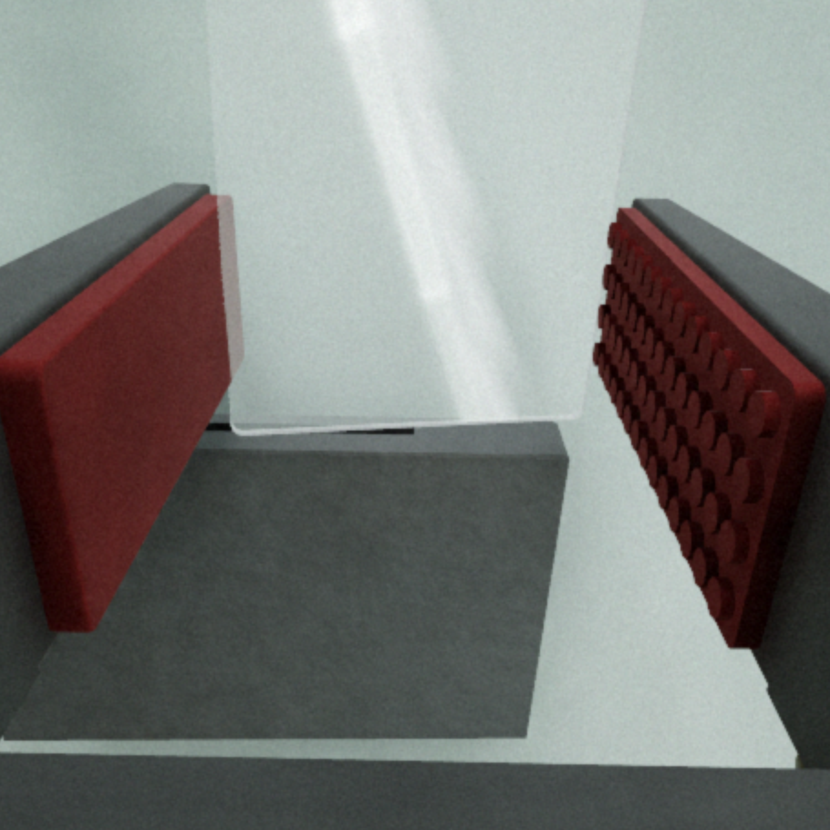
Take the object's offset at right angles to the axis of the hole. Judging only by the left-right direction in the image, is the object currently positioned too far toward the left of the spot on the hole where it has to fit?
No

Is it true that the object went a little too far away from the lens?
No

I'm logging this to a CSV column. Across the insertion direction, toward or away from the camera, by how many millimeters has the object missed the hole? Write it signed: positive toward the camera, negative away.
5.2

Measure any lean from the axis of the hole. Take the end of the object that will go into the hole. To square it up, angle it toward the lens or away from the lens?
Away from the lens

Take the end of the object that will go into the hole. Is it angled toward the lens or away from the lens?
Toward the lens

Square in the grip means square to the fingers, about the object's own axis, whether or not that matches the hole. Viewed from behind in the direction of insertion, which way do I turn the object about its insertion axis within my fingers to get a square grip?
Clockwise

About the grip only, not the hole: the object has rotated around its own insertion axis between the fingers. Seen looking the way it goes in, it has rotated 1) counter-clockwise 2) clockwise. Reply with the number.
1

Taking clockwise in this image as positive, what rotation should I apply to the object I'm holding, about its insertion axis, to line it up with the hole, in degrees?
+10°

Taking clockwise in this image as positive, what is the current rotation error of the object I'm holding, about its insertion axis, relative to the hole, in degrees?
-10°

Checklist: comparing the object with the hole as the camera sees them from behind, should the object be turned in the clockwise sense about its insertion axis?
Yes
